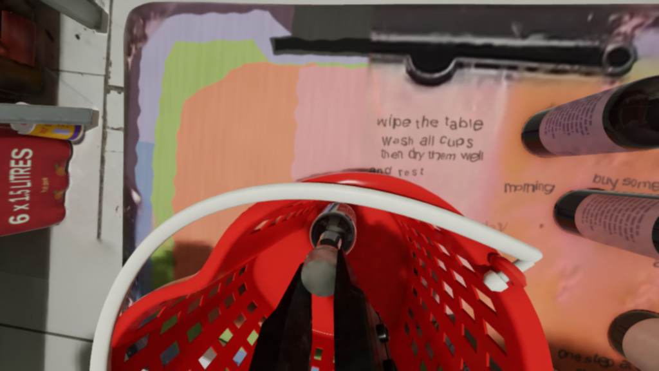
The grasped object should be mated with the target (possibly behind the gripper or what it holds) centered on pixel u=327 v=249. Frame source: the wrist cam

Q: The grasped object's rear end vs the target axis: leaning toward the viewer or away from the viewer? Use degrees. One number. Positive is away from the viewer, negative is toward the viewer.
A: 6.1

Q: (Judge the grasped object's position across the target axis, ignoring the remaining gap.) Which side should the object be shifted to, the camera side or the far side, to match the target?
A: The camera side, 2 mm.

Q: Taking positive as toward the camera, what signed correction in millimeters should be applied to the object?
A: +2 mm
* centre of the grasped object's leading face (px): (326, 261)
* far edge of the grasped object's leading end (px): (321, 277)
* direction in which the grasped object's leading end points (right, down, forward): [0.17, -0.17, 0.97]
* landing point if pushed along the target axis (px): (328, 253)
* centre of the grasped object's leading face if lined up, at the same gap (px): (324, 257)
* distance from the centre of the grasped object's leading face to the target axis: 3 mm
